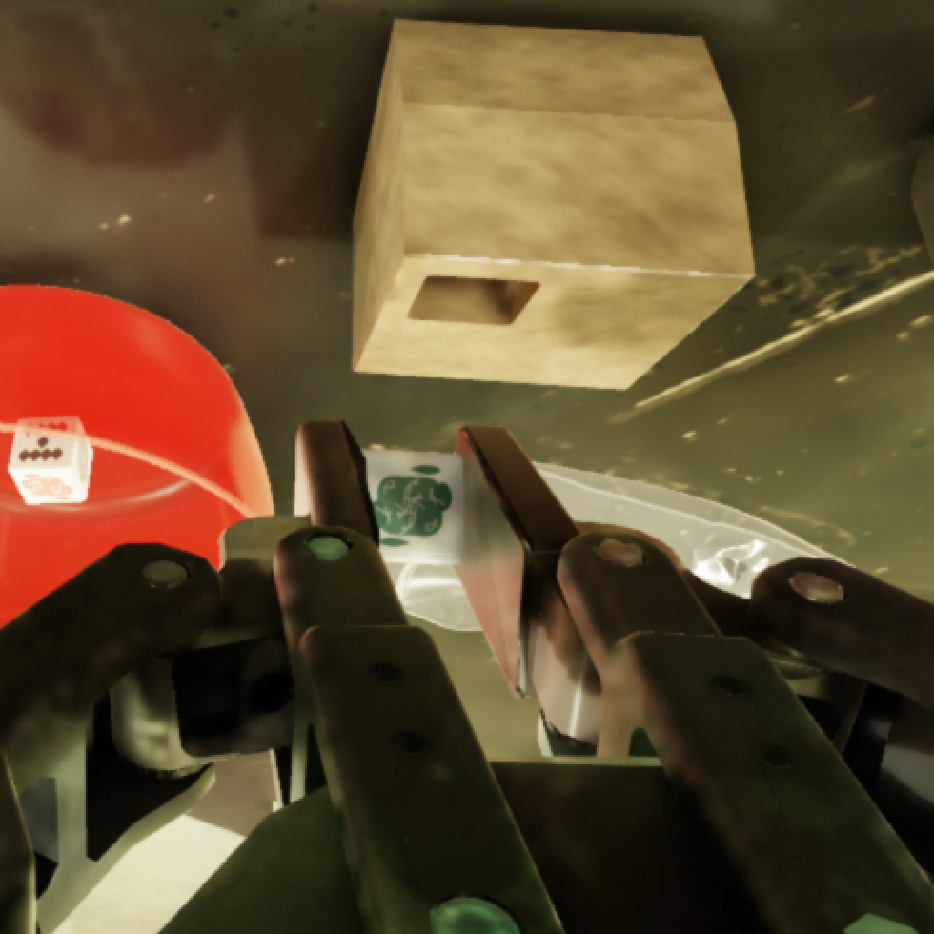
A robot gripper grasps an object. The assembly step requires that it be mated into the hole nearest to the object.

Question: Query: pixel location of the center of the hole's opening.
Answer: [470, 301]
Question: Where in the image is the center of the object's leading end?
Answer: [399, 455]
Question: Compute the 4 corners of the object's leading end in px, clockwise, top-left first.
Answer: [338, 457], [354, 447], [466, 453], [440, 462]
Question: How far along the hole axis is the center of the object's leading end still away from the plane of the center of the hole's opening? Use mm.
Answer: 26.3 mm
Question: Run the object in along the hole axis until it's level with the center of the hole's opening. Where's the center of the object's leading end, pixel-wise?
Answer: [398, 295]
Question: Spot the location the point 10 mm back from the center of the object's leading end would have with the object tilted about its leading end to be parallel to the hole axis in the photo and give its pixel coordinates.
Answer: [399, 520]
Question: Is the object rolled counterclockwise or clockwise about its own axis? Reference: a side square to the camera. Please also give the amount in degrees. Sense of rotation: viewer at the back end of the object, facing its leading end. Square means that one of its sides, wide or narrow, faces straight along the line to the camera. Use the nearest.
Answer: 11° clockwise
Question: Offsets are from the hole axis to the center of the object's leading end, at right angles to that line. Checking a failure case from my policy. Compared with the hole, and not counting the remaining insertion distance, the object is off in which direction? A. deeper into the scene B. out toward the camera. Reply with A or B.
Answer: B
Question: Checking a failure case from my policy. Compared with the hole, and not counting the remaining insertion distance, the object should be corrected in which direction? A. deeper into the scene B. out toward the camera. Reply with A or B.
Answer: A
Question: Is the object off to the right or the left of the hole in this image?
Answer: The left
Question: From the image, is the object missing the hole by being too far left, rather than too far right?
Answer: Yes
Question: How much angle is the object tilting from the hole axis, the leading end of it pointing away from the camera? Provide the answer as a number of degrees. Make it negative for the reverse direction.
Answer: -11
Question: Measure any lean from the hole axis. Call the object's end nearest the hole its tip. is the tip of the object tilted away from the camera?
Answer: no
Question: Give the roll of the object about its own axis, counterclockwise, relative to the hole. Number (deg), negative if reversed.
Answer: 0
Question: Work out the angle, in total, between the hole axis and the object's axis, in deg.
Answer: 11
